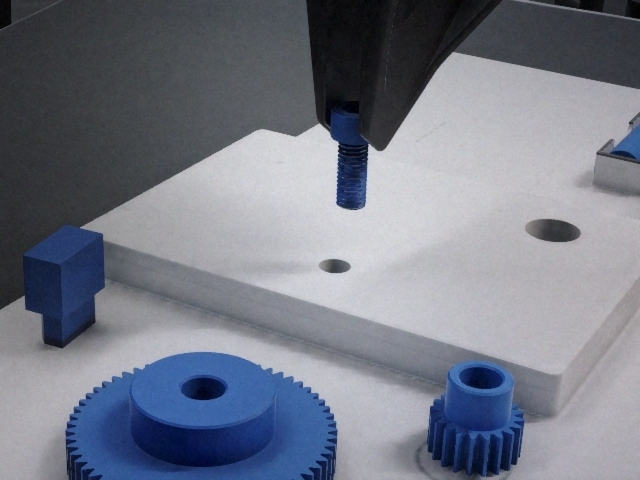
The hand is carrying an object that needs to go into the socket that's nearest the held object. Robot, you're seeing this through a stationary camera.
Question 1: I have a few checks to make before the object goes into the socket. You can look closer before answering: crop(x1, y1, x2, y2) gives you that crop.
crop(170, 80, 440, 350)
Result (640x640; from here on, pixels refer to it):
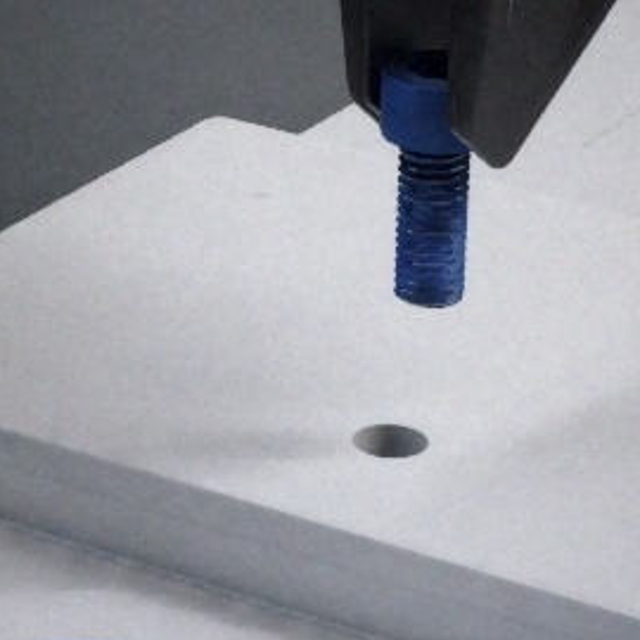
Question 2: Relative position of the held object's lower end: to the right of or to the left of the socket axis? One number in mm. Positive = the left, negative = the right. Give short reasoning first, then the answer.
Lower end at (428, 294), socket at (390, 440)
Gap along the axis ≈ 19.3 mm
Pushed straight in, it lands at (420, 443)
Its miss has a component of 29.7 px to the right
Scale that way ≈ 8.39 px/mm
Offset = 29.7 / 8.39 = 3.5 mm
Answer: -3.5
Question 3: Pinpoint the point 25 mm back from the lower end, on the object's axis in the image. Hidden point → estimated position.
(439, 94)
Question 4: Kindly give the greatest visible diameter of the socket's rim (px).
75 px
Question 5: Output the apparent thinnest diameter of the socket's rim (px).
33 px
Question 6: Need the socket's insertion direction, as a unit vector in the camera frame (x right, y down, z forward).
[-0.04, 0.90, 0.42]
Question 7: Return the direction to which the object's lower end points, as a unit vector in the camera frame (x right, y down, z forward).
[-0.04, 0.90, 0.44]
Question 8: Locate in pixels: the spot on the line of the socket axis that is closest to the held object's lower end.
(398, 292)
